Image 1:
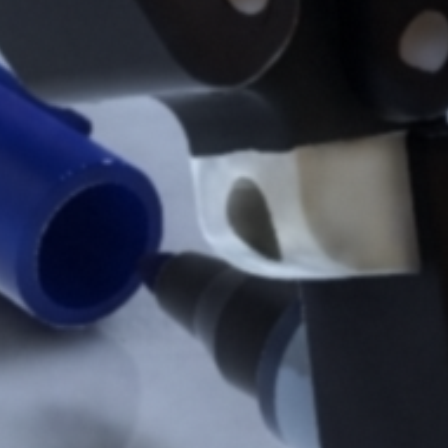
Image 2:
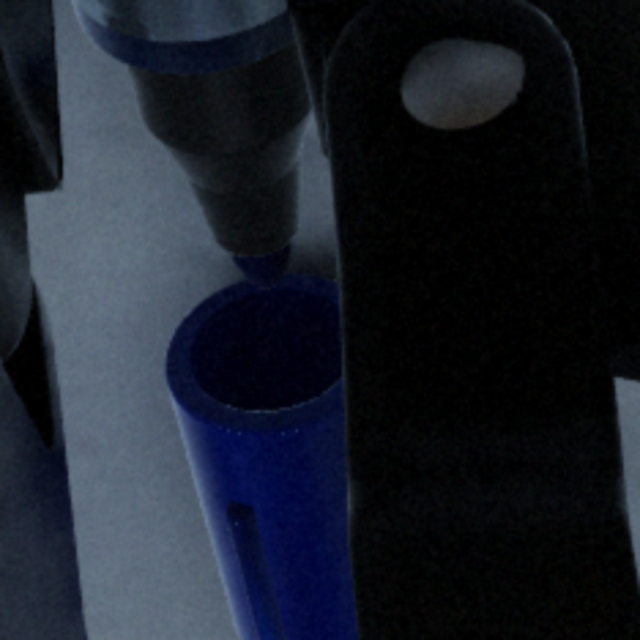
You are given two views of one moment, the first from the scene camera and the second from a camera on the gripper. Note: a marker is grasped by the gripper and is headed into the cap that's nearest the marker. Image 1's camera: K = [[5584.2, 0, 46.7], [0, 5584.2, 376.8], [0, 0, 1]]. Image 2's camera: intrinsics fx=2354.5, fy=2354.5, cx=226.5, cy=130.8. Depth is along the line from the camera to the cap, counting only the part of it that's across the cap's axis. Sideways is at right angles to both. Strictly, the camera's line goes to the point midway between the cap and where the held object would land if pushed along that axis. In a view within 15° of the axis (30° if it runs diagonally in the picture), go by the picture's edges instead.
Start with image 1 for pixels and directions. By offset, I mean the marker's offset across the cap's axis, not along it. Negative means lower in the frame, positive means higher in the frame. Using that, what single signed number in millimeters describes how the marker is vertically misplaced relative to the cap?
+1 mm

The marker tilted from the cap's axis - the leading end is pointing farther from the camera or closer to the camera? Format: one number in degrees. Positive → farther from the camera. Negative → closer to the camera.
3.3

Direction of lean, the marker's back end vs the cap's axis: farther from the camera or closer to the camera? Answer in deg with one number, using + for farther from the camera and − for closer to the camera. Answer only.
-3.3

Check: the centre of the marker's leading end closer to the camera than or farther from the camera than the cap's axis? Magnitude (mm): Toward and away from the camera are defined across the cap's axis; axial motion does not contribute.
closer, 2 mm

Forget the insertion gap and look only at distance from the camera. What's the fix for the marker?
Move it away from the camera.

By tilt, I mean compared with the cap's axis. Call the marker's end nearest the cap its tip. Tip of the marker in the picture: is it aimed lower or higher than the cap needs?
lower

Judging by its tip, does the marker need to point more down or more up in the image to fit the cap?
up
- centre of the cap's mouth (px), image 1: (92, 246)
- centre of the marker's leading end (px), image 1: (141, 262)
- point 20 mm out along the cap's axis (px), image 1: (211, 325)
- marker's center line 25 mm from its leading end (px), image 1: (295, 344)
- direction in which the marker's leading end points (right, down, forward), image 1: [-0.56, -0.32, 0.76]
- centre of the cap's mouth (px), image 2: (272, 348)
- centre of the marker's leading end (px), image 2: (268, 284)
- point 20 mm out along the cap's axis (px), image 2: (232, 161)
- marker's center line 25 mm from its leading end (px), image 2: (219, 48)
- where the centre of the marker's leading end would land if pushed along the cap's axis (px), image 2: (285, 367)
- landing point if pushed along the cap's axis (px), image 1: (87, 226)
